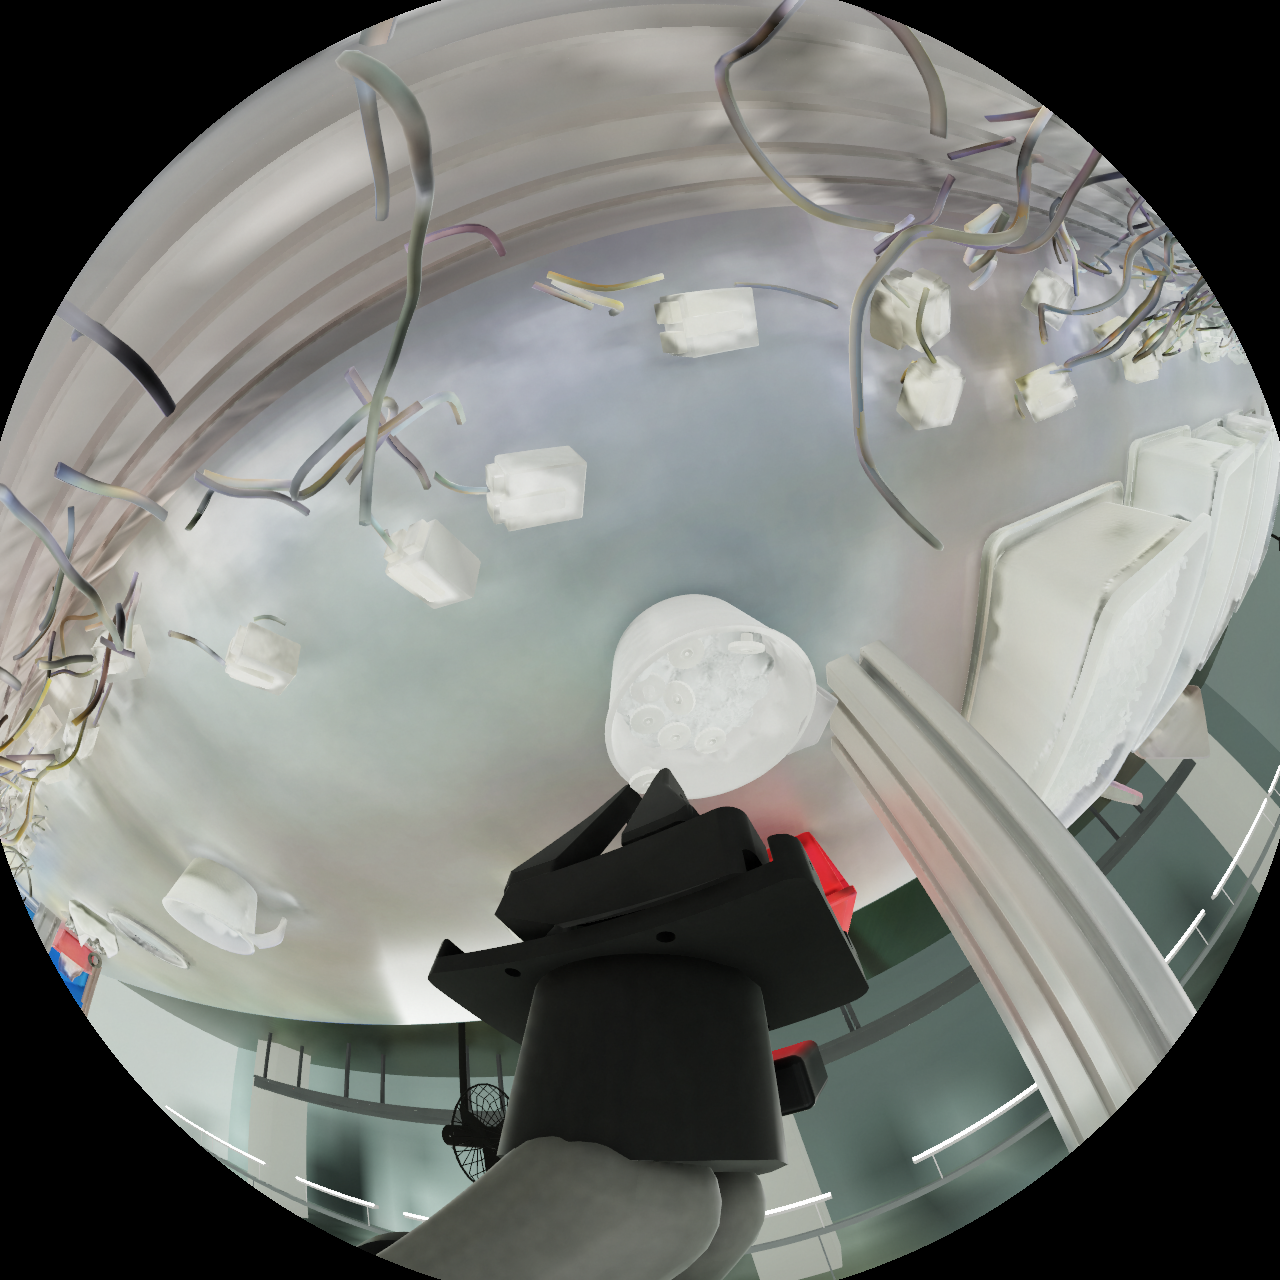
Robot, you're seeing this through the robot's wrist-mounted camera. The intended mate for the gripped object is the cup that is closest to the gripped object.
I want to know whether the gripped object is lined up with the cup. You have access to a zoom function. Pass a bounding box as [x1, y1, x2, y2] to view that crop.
[430, 400, 1000, 970]
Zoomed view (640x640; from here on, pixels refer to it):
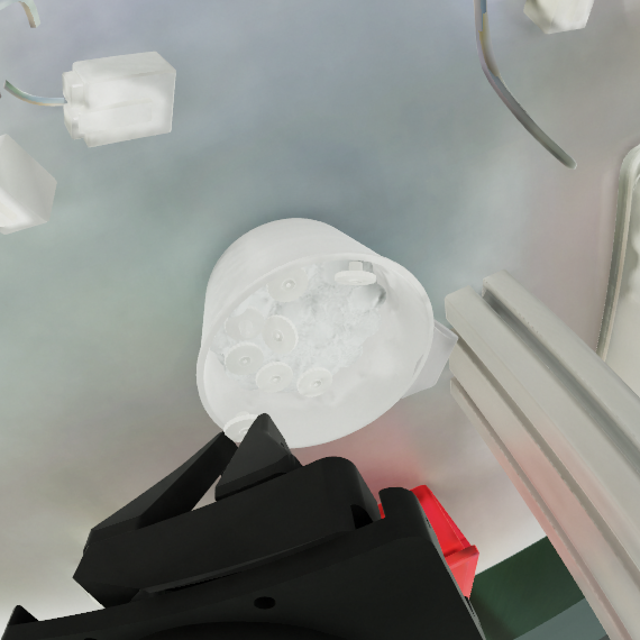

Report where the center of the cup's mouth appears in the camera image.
[322, 365]

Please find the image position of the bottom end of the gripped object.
[242, 415]

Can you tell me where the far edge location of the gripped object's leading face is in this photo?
[244, 418]

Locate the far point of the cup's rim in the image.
[342, 434]

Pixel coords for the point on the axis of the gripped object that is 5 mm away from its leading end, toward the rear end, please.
[244, 426]

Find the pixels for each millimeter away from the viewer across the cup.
1.9

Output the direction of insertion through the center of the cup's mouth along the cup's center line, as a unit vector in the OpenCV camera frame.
[-0.19, -0.49, 0.85]

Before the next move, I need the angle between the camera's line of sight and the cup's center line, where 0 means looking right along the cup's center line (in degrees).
45 deg

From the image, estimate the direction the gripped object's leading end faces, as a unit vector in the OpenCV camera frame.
[-0.18, -0.64, 0.75]

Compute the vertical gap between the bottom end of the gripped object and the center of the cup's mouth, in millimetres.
4 mm

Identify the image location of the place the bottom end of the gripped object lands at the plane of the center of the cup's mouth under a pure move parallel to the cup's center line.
[240, 408]

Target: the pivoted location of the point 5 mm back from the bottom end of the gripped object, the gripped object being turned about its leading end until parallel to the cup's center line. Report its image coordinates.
[245, 424]

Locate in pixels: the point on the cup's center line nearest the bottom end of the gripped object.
[325, 371]

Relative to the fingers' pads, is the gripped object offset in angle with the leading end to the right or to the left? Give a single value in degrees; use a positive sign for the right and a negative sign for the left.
1

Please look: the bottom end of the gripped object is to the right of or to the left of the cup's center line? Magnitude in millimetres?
left, 34 mm

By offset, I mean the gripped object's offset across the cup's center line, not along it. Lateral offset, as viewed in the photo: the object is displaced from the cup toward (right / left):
Left

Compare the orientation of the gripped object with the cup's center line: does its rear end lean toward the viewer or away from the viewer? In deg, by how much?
away, 10 deg

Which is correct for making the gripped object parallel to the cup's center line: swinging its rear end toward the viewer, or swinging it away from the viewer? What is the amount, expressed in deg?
toward, 10 deg

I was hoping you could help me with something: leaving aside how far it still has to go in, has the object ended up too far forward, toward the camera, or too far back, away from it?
back

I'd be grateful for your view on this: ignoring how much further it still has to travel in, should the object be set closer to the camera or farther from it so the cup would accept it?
closer

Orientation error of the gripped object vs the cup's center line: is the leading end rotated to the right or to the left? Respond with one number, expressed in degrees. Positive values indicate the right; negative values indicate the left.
4

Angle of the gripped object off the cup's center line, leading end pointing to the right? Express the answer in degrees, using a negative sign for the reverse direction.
4

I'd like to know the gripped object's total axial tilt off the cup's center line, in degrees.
10 deg
